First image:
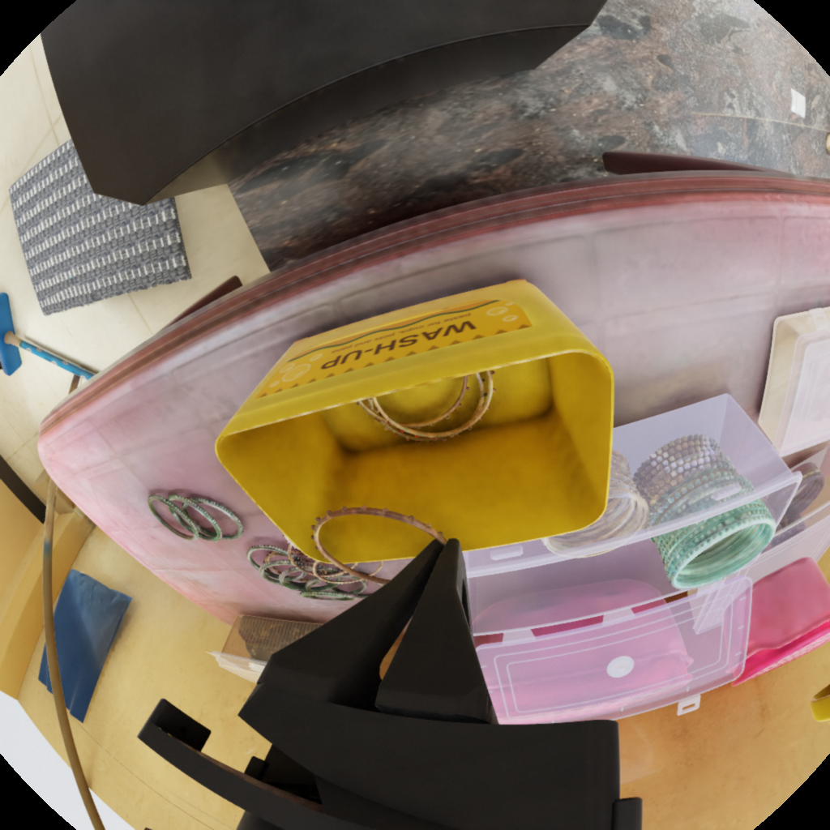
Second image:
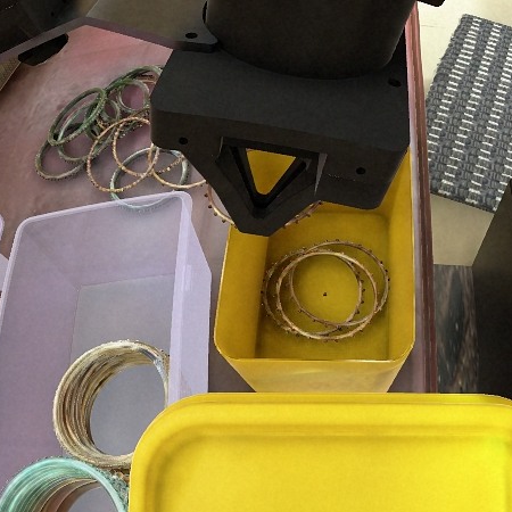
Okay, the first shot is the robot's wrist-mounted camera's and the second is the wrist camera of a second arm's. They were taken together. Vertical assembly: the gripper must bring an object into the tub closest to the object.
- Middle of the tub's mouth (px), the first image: (420, 492)
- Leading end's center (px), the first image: (382, 549)
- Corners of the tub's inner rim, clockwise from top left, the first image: (205, 439), (610, 341), (600, 522), (317, 564)
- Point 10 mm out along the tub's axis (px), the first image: (418, 517)
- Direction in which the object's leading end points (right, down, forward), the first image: [0.15, -0.61, 0.78]
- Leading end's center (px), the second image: (266, 185)
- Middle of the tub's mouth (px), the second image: (320, 231)
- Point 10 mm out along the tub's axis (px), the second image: (319, 218)
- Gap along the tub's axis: 4.0 mm
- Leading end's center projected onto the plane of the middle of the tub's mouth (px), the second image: (267, 190)
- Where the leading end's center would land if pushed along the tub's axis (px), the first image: (383, 541)
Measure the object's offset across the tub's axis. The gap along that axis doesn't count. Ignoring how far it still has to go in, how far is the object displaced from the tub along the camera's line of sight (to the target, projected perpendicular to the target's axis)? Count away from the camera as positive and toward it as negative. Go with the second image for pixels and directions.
+27.4 mm
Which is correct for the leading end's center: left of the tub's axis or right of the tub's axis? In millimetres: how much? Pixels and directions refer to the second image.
21.2 mm left
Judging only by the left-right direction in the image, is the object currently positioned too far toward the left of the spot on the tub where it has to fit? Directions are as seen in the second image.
Yes
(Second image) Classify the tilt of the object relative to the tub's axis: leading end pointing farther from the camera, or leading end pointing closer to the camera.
Closer
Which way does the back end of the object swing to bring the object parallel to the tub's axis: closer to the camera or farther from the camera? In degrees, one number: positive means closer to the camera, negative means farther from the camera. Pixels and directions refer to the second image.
5
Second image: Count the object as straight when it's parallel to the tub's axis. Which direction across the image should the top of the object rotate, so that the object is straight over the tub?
Left
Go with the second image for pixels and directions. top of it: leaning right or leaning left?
right
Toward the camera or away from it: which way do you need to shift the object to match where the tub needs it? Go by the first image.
Toward
